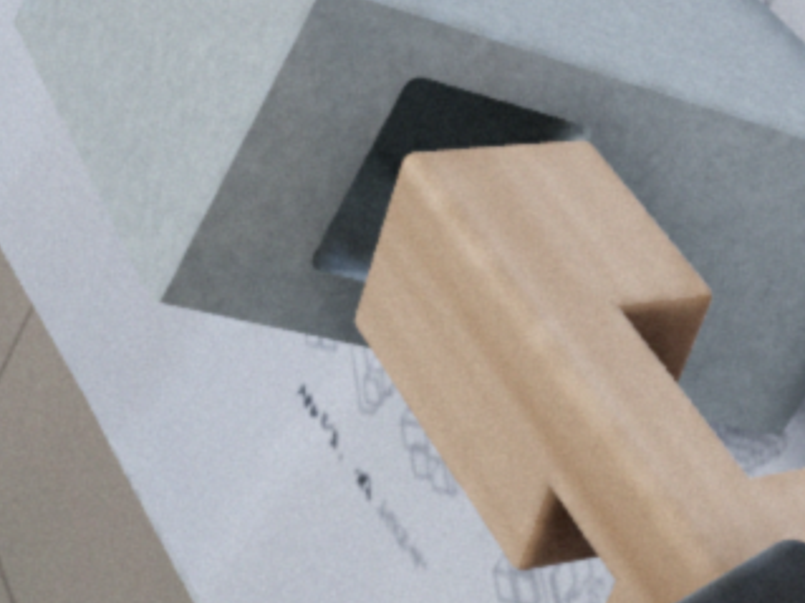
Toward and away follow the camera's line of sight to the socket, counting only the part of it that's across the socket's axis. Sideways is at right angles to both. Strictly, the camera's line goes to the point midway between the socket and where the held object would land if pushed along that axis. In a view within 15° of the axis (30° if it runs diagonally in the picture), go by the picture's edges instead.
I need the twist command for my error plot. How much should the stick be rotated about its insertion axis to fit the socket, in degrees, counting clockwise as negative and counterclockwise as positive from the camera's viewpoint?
-16°

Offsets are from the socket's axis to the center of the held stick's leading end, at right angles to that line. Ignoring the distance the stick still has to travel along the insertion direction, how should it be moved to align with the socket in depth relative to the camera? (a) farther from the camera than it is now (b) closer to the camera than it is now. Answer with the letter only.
a

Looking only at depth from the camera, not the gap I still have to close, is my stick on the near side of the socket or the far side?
It's on the near side.

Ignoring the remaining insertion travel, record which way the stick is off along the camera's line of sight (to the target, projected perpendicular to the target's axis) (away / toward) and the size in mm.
Toward, 1.7 mm

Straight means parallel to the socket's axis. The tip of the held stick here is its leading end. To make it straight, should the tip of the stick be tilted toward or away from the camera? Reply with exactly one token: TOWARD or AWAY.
AWAY

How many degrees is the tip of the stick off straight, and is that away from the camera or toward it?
7°, toward the camera

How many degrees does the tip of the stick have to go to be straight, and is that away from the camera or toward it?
7°, away from the camera
